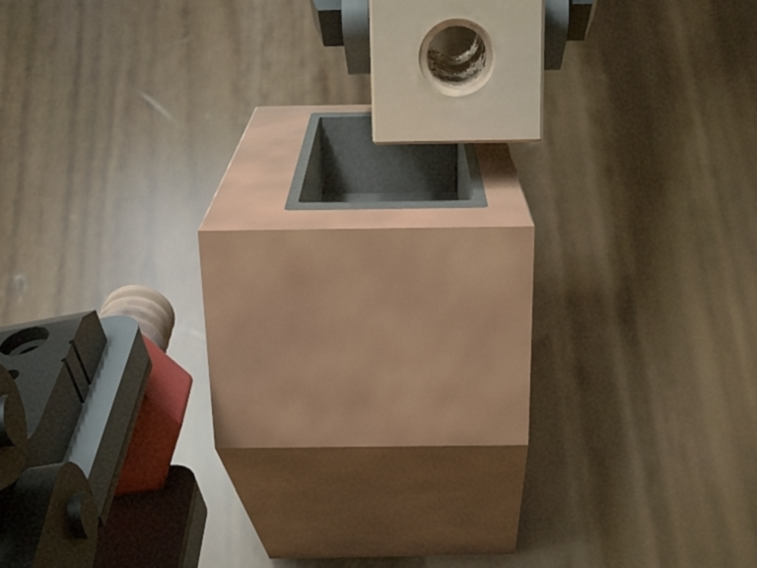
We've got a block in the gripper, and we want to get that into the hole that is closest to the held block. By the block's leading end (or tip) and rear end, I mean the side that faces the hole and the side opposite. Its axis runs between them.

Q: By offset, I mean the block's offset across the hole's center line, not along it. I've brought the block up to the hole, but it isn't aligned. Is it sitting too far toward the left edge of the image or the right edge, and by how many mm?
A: The right edge, 13.3 mm
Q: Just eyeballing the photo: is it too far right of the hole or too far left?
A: It's too far right.
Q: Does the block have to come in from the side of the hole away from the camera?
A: Yes
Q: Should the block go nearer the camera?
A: Yes
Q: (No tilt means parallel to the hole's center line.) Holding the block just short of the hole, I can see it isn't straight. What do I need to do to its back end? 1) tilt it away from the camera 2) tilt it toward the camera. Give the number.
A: 2
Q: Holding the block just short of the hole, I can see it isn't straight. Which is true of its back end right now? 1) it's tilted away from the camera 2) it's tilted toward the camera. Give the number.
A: 1
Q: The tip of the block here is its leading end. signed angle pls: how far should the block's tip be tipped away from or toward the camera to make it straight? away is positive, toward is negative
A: +5°
